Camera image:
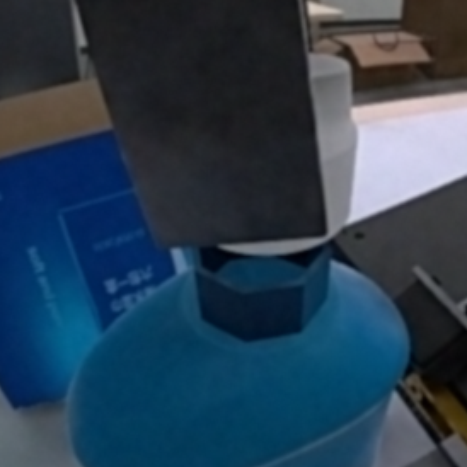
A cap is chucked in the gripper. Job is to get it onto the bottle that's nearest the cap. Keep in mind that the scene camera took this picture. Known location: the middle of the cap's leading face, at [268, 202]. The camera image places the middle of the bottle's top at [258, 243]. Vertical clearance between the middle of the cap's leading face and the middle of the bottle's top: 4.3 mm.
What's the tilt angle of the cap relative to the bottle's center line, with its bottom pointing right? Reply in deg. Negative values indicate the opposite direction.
1

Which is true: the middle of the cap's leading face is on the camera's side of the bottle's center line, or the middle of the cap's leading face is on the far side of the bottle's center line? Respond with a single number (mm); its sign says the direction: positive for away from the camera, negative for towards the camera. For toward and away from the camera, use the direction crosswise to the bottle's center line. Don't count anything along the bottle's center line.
7.2

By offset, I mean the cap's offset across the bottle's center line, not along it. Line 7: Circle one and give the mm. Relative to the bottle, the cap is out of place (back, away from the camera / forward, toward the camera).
Back, away from the camera, 7.2 mm
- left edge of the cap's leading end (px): [186, 204]
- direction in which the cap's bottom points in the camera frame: [0.01, 0.87, 0.49]
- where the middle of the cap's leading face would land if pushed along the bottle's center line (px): [268, 220]
